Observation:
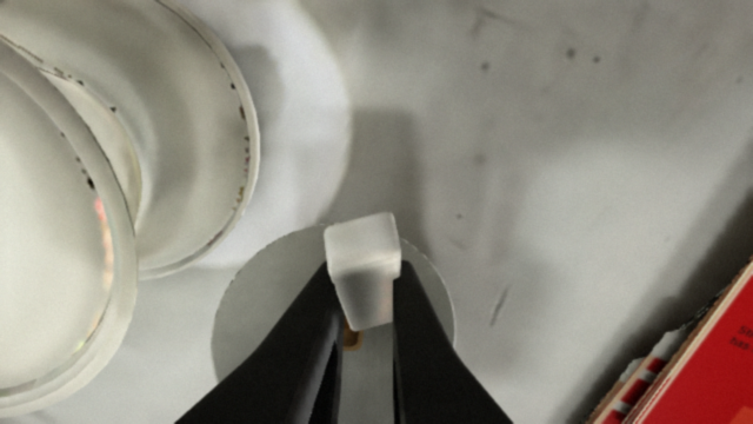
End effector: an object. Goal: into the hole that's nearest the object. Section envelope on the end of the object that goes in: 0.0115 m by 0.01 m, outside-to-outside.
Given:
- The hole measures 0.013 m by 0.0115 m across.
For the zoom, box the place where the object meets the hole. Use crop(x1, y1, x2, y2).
crop(250, 150, 480, 380)
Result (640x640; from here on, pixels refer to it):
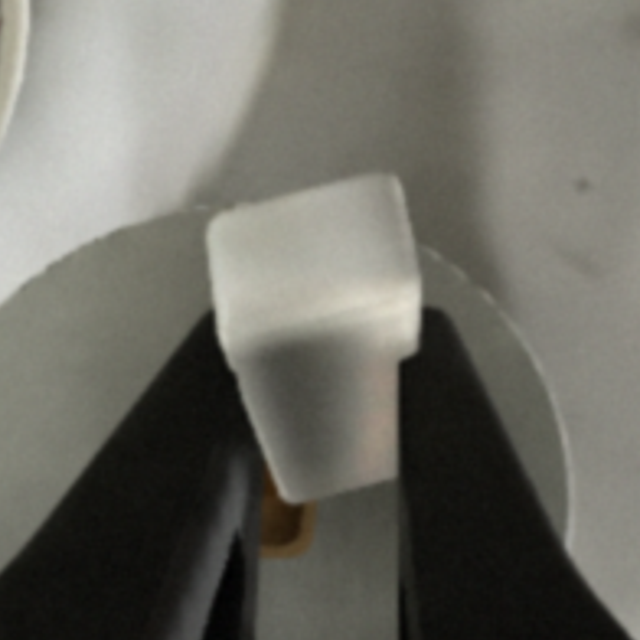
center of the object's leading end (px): (333, 440)
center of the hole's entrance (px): (231, 483)
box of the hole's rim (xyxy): [149, 421, 310, 549]
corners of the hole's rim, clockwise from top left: (165, 421), (310, 424), (301, 549), (149, 544)
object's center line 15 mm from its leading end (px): (318, 343)
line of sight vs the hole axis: 24 deg
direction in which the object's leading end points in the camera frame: [0.06, 0.57, 0.82]
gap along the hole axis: 20 mm
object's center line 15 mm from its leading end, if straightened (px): (319, 344)
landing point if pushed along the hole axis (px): (349, 542)
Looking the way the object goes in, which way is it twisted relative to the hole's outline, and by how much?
Counterclockwise, 13°
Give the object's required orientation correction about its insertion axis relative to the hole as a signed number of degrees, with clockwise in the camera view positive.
13°
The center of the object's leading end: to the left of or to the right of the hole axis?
right
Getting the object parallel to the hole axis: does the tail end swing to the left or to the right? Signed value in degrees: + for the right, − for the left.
0
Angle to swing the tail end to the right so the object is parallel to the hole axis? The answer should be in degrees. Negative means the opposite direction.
0
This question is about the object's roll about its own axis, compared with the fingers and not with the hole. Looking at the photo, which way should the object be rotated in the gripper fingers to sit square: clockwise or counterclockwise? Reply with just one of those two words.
clockwise
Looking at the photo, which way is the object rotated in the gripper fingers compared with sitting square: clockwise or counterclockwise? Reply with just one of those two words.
counterclockwise
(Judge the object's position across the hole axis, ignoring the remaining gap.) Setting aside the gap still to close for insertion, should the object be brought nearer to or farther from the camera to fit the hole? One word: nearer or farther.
farther
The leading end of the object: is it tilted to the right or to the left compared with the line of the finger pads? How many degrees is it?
right, 2 deg
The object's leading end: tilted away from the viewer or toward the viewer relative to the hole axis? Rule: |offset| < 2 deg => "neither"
neither
